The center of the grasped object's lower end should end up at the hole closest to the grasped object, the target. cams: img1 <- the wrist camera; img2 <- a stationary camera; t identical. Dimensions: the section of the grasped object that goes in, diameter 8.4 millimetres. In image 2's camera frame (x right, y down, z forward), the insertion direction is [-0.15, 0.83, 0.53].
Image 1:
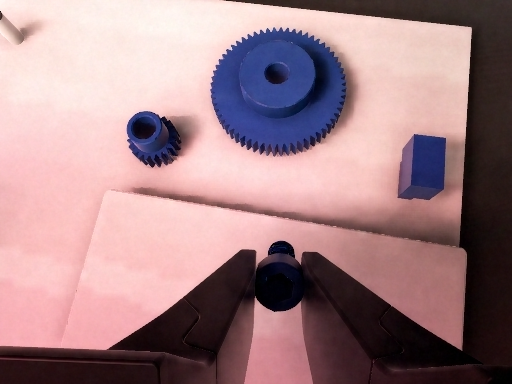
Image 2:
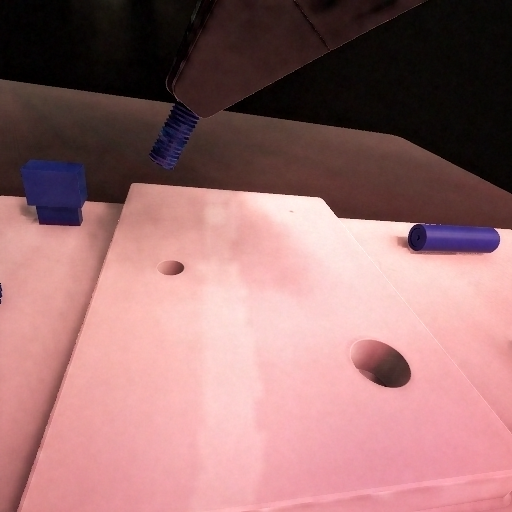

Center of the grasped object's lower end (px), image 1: (281, 252)
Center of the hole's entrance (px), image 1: (267, 270)
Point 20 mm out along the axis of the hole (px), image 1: (264, 266)
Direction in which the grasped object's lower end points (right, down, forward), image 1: [0.08, -0.14, 0.99]
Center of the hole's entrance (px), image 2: (170, 267)
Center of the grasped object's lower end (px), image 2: (161, 162)
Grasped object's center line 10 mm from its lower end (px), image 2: (175, 132)
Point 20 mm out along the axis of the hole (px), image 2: (172, 215)
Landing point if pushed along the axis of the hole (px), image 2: (160, 258)
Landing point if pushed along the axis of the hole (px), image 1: (282, 263)
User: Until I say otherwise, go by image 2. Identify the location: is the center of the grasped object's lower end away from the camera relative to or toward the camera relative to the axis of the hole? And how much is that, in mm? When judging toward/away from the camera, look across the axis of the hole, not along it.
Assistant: Away, 5.4 mm
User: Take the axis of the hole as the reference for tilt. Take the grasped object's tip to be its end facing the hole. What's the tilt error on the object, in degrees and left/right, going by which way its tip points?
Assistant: 23.4° left
